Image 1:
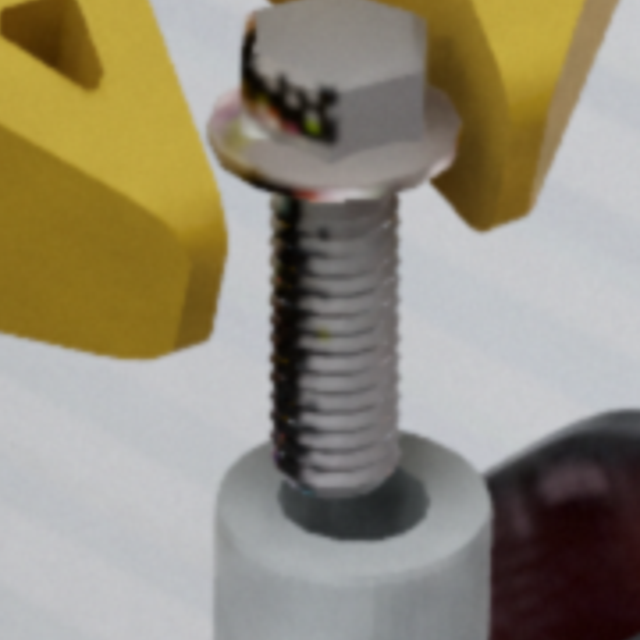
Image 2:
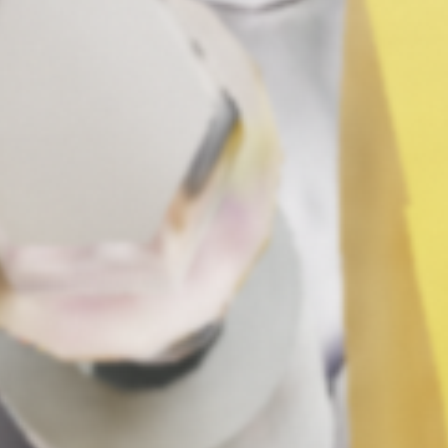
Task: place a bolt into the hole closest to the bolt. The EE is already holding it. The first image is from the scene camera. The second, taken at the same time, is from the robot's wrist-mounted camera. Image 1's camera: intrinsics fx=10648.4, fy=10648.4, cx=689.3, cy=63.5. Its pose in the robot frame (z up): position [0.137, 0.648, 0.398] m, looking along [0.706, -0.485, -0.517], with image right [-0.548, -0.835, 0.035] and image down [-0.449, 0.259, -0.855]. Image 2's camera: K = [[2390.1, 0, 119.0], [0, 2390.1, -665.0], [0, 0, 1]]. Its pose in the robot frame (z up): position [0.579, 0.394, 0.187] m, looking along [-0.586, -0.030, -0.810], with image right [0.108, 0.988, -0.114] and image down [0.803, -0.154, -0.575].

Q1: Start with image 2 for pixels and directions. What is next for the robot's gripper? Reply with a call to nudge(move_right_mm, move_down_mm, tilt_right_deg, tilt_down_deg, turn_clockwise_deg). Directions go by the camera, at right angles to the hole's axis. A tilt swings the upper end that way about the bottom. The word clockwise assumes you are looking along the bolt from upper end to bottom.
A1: nudge(-1.1, -0.1, -1, -3, 0)
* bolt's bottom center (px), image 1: (335, 472)
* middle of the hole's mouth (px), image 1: (353, 499)
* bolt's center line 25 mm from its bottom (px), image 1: (328, 74)
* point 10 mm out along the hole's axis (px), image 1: (357, 346)
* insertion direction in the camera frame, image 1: [-0.03, 0.86, 0.52]
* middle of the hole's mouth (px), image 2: (137, 290)
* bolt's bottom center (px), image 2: (156, 281)
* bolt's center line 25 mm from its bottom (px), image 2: (94, 142)
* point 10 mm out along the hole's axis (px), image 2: (111, 230)
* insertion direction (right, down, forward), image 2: [0.11, 0.58, 0.81]
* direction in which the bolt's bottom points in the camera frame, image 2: [0.10, 0.53, 0.84]
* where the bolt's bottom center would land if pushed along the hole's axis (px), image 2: (160, 292)
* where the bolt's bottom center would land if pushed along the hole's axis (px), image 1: (335, 502)
